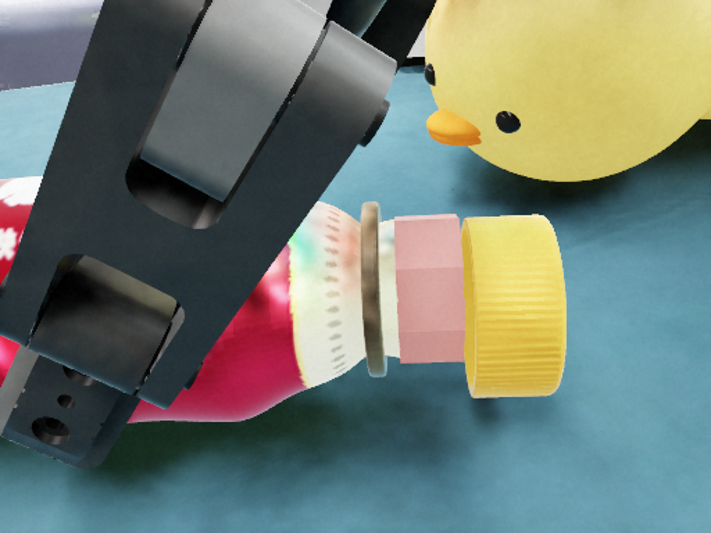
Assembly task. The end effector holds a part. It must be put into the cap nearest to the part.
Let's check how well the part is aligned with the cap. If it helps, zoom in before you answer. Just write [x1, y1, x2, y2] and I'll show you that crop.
[160, 150, 520, 510]
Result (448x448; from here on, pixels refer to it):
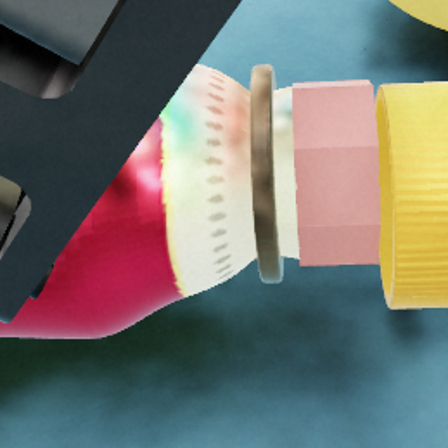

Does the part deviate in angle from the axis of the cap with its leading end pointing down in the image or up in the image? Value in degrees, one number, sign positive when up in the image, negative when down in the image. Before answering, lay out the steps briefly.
Leading end at [373, 169]
30 mm back along its center line: [195, 176]
If it were straight, that would be at [194, 175]
The difference has a component of 0.7 px down in the image
At about 5.91 px/mm, that's 0.7 / 5.91 = 0.1 mm
Its tail end leans asin(0.1 / 30) = 0° that way
Answer: 0

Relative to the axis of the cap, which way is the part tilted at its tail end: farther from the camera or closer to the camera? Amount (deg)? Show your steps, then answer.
If it were straight, the part would be seen about 86° from end-on
It's seen about 86° from end-on
Its tail end leans 86 - 86 = 0°
Answer: 0°

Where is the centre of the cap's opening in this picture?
[383, 195]

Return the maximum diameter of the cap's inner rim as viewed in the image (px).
198

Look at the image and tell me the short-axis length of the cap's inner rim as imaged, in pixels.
16

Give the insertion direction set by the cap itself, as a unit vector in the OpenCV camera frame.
[1.00, -0.04, -0.07]

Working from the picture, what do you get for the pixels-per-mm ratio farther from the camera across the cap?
0.5

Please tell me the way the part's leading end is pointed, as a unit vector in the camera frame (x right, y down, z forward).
[1.00, -0.04, -0.08]

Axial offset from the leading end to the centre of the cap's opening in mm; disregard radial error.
1.3 mm

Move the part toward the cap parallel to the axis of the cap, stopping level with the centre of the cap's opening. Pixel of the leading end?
[381, 169]
